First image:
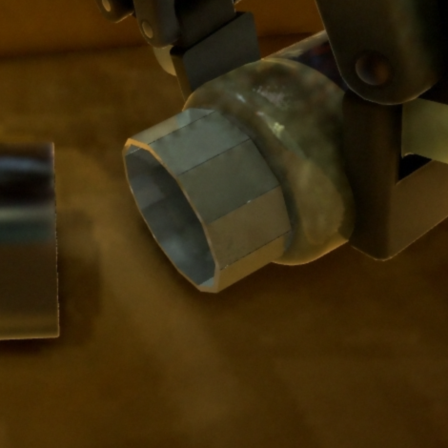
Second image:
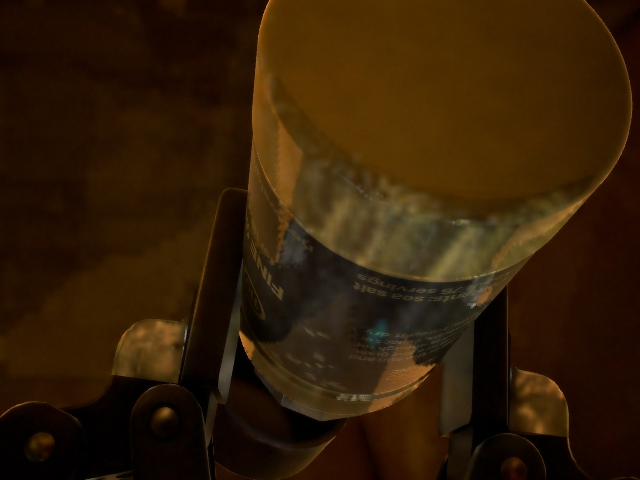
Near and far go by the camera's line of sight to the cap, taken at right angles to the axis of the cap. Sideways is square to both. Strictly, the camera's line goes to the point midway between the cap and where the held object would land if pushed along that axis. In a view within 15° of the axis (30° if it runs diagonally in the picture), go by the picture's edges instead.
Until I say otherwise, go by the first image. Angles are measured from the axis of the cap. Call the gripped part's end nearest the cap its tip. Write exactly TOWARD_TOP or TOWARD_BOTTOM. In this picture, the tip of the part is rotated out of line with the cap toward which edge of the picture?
TOWARD_BOTTOM
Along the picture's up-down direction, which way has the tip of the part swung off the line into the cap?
Downward
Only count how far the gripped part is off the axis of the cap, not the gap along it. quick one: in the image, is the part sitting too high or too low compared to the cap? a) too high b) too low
a
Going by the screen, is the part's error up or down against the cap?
The error is up on the screen.
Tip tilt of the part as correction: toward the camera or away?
As correction, the tip should be tilted 3° away from the camera.
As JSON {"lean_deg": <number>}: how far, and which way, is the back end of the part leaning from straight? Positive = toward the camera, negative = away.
{"lean_deg": -3}
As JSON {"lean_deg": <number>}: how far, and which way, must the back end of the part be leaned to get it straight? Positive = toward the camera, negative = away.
{"lean_deg": 3}
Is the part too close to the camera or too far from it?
Too close
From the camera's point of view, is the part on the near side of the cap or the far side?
The near side.
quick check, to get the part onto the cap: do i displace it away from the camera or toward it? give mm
away from the camera, 5 mm
